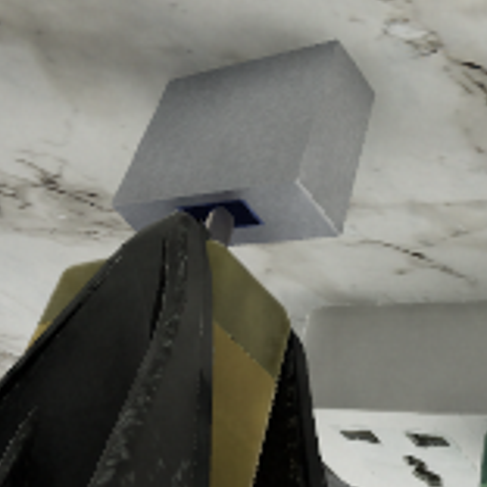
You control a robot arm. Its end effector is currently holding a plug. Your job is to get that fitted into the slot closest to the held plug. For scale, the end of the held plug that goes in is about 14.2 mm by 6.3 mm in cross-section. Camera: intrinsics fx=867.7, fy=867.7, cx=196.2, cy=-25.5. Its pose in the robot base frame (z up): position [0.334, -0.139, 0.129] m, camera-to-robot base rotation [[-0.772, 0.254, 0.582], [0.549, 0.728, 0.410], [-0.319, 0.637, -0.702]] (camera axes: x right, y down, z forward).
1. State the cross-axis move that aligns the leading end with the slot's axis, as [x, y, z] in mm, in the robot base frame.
[-2.6, 2.3, 0.0]

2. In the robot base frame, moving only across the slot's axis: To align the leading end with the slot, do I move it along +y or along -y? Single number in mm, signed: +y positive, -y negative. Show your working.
Move right ≈ 3.5 mm, along [-0.70, 0.72, 0.00]
Move to the far side ≈ -0.3 mm, along [0.72, 0.70, 0.00]
y: 3.5 × 0.72 + -0.3 × 0.7 = 2.3 mm
=> 2.3

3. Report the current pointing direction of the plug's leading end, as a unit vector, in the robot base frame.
[0.04, 0.01, -1.00]

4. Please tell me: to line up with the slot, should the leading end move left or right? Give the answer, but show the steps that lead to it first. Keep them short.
Leading end at (200, 216), slot at (219, 216)
Gap along the axis ≈ 1.6 mm
Pushed straight in, it lands at (203, 210)
Its miss has a component of 17.6 px left
Scale that way ≈ 5.04 px/mm
Offset = 17.6 / 5.04 = 3.5 mm
=> Right

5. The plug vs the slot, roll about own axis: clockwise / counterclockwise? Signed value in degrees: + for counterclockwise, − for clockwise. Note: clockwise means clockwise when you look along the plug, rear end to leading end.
4
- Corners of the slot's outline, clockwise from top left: (179, 208), (240, 200), (261, 224), (200, 230)
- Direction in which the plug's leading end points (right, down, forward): [0.30, -0.62, 0.73]
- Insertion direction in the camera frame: [0.32, -0.64, 0.70]
